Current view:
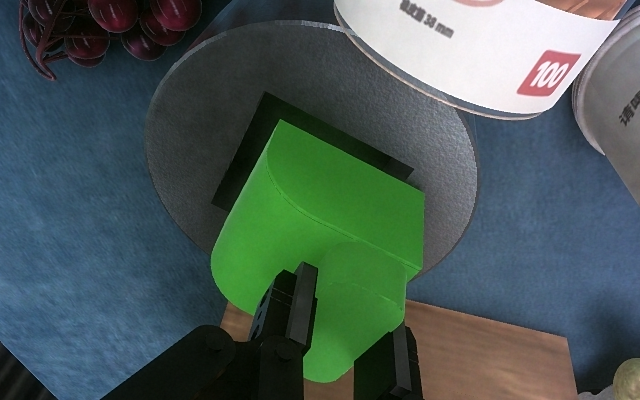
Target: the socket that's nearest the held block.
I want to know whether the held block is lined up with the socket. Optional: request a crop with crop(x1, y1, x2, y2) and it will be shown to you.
crop(60, 20, 430, 390)
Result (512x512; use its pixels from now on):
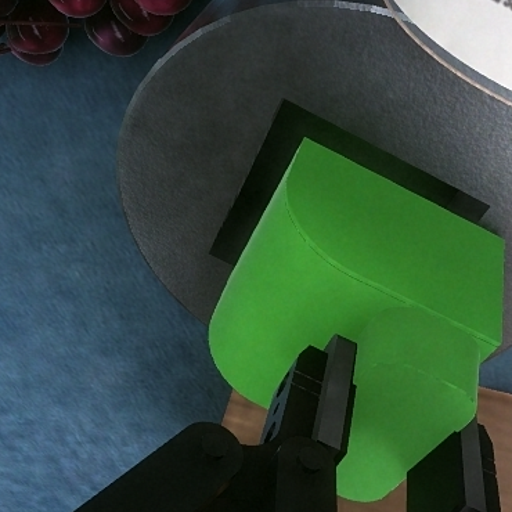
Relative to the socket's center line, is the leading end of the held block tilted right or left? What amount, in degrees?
0°
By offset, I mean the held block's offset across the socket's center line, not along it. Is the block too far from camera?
Yes
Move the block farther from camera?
No
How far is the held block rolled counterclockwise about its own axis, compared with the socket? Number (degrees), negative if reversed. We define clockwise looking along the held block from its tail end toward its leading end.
0
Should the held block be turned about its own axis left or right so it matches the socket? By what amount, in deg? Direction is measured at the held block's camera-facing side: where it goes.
0°
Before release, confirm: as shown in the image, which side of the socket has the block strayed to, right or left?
Right
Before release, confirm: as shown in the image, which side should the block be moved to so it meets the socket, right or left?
Left
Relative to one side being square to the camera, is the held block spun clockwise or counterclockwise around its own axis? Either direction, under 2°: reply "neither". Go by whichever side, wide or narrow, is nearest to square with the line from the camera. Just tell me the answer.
clockwise
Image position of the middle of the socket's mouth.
(339, 231)
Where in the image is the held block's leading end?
(357, 260)
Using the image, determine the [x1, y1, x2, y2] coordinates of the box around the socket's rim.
[208, 97, 490, 337]
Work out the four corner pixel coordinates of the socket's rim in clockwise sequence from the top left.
(281, 97), (490, 206), (385, 337), (208, 253)
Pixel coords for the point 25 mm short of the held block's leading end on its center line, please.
(341, 321)
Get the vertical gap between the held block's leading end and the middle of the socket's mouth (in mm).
3 mm
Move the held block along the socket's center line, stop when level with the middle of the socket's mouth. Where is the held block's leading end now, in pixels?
(359, 254)
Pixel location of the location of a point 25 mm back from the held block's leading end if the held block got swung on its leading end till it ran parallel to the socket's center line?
(341, 320)
